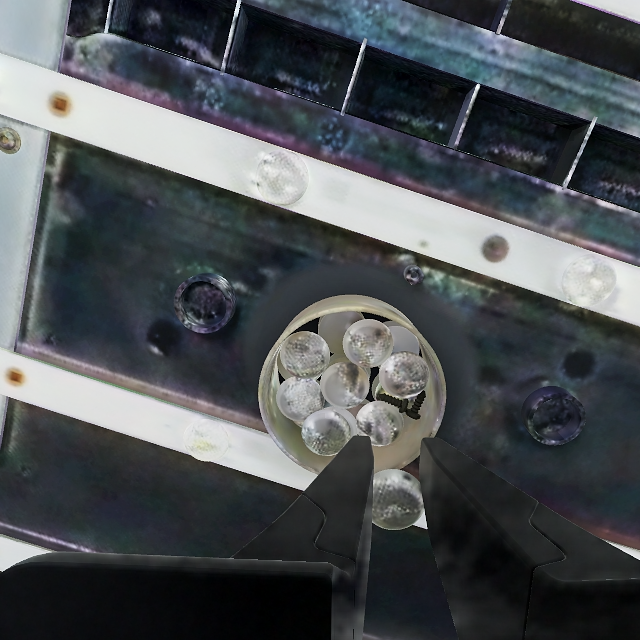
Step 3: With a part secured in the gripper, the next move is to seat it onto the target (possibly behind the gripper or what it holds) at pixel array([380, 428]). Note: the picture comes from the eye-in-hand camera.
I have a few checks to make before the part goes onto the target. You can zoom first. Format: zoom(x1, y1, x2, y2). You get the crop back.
zoom(300, 400, 470, 570)
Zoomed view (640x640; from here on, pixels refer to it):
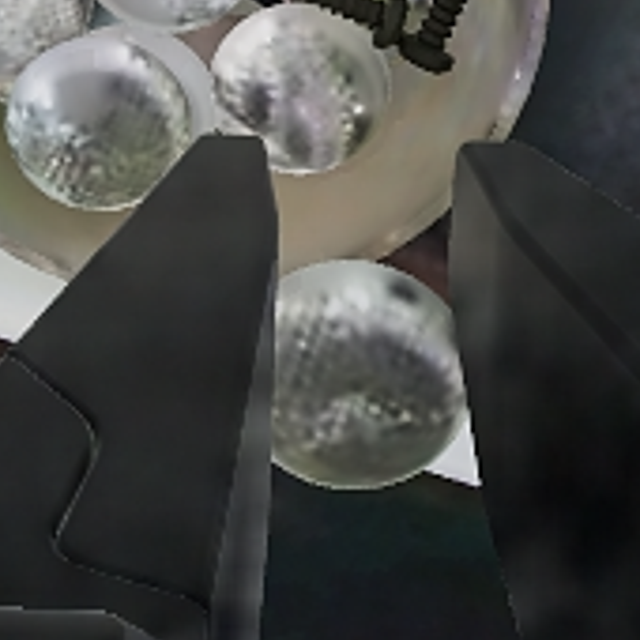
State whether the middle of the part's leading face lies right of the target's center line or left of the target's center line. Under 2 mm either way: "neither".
neither
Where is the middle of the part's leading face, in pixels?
(349, 366)
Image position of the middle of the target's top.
(301, 108)
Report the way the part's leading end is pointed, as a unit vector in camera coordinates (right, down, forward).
[0.07, -0.22, 0.97]
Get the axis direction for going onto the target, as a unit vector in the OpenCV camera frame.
[0.05, -0.25, 0.97]
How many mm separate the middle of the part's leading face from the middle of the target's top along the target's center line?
34.6 mm
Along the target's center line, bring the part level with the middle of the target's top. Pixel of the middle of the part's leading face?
(307, 109)
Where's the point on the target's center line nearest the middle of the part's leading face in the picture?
(341, 364)
